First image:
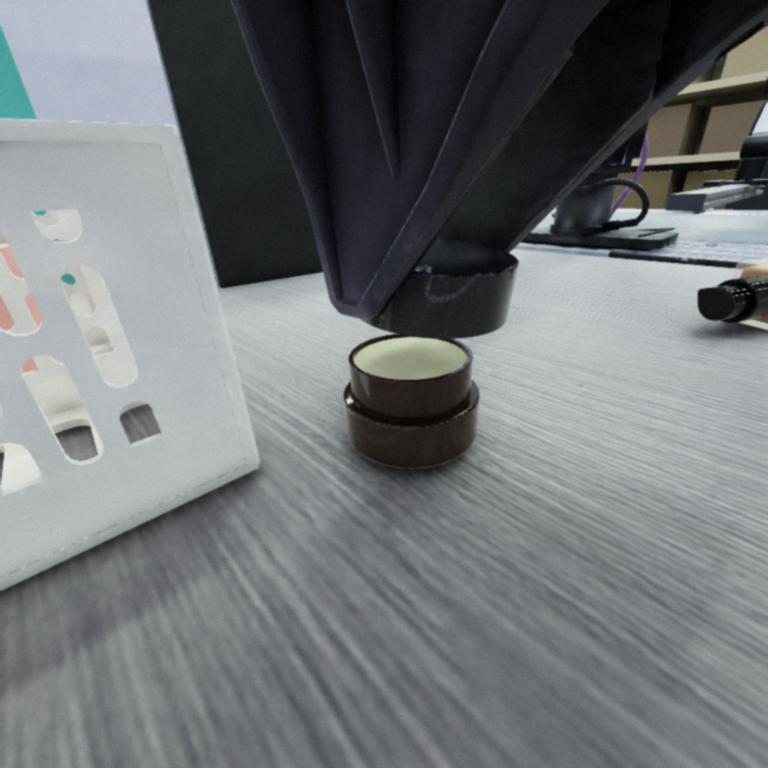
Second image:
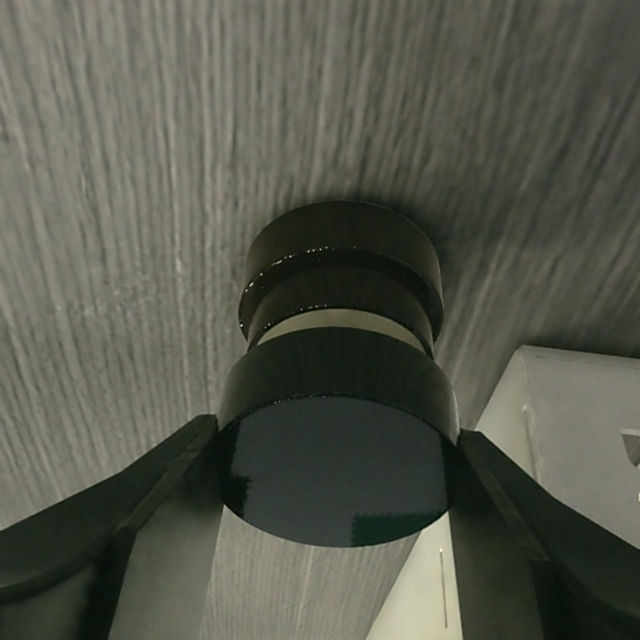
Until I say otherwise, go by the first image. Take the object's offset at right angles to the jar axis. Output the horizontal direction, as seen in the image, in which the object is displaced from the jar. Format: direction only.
right

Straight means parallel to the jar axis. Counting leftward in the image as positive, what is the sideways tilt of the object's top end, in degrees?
-5°

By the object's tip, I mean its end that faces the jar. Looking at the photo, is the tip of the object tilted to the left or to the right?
To the left.

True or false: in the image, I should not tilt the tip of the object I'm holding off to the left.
True

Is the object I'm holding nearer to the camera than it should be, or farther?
It's nearer than it should be.

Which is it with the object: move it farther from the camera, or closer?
Move it farther from the camera, 4.1 mm.

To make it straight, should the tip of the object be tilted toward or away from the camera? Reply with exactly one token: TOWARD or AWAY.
TOWARD
